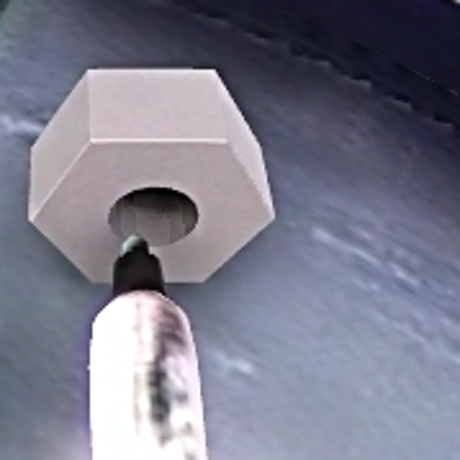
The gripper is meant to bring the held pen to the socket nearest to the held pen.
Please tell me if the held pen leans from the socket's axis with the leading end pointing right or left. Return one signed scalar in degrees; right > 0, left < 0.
+0.1
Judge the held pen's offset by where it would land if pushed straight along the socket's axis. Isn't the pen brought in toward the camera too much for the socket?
No
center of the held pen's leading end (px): [135, 238]
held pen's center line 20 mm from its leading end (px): [141, 330]
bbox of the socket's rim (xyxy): [108, 187, 198, 246]
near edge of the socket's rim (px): [151, 186]
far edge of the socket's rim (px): [155, 247]
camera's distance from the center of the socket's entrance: 14.4 cm
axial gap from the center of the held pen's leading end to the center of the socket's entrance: 3.0 mm
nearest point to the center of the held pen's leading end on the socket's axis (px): [154, 230]
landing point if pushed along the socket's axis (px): [134, 225]
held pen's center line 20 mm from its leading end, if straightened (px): [141, 329]
